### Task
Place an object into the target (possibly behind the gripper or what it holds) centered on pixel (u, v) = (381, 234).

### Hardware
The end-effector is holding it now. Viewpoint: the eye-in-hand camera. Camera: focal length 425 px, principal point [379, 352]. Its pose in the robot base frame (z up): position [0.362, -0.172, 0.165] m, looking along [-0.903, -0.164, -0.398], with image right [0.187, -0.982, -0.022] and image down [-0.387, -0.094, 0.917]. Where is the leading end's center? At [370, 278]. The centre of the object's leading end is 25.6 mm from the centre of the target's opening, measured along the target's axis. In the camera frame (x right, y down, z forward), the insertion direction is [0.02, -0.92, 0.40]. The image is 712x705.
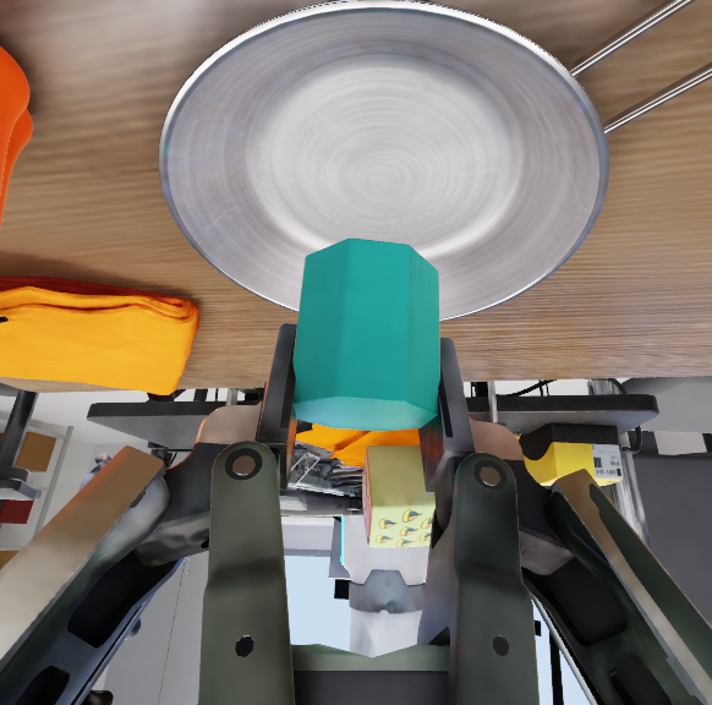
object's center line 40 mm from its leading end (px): [363, 416]
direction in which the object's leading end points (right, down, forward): [0.04, -0.94, 0.35]
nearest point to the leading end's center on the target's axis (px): [379, 299]
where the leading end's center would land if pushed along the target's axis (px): [372, 209]
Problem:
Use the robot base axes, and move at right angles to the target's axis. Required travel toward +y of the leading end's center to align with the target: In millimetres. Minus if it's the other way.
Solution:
-4.8
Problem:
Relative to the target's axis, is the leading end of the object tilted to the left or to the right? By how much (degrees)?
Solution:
right, 1°
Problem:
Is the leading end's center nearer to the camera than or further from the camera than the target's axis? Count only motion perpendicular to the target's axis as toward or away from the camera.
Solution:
nearer
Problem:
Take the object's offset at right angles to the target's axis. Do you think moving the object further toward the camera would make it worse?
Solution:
Yes
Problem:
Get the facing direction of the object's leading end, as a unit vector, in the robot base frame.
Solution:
[0.05, -0.01, -1.00]
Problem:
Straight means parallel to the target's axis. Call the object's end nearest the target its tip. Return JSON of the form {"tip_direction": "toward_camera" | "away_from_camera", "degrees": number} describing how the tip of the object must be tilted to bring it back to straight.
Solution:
{"tip_direction": "away_from_camera", "degrees": 3}
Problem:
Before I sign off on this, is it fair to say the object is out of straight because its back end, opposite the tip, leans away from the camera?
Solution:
Yes
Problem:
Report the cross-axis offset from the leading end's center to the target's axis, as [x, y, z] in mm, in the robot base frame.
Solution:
[-11.1, -4.8, 0.0]
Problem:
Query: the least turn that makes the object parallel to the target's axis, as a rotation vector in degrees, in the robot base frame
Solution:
[0, 3, 0]
